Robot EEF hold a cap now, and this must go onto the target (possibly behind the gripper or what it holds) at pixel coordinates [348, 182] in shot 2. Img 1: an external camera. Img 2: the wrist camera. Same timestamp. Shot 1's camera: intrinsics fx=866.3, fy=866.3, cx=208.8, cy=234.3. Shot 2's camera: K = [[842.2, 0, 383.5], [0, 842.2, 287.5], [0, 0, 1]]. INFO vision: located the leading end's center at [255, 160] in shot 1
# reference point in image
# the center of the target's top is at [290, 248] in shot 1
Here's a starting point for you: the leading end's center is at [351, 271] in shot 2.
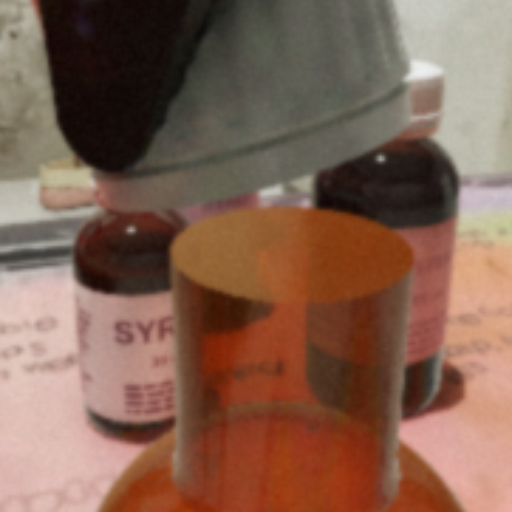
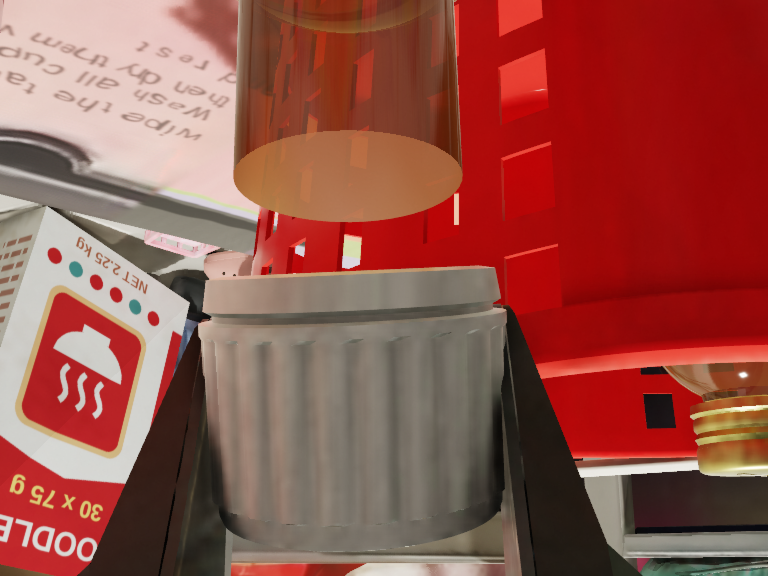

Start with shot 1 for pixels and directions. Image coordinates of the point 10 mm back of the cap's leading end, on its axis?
[228, 60]
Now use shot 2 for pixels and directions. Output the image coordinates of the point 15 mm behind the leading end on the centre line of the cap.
[357, 410]
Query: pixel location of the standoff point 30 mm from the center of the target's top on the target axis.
[351, 472]
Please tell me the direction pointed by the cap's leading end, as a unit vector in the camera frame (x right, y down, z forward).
[-0.04, -1.00, -0.02]
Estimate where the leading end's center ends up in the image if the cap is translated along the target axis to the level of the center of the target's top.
[350, 196]
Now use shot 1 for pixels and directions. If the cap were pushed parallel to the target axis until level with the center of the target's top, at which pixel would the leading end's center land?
[254, 241]
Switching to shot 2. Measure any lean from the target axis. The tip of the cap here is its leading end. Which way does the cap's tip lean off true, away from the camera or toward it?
Toward
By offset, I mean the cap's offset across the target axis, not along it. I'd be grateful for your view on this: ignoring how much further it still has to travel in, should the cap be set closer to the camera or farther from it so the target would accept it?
closer
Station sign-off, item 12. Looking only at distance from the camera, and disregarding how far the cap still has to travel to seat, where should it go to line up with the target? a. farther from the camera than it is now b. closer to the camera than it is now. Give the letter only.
b
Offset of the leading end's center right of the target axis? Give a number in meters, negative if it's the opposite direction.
0.0002
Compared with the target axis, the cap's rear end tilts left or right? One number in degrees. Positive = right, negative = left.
2
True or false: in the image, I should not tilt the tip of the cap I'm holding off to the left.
True
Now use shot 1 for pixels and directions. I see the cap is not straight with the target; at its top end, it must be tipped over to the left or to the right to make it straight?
It must be tipped to the right.
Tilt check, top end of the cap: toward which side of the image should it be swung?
Right
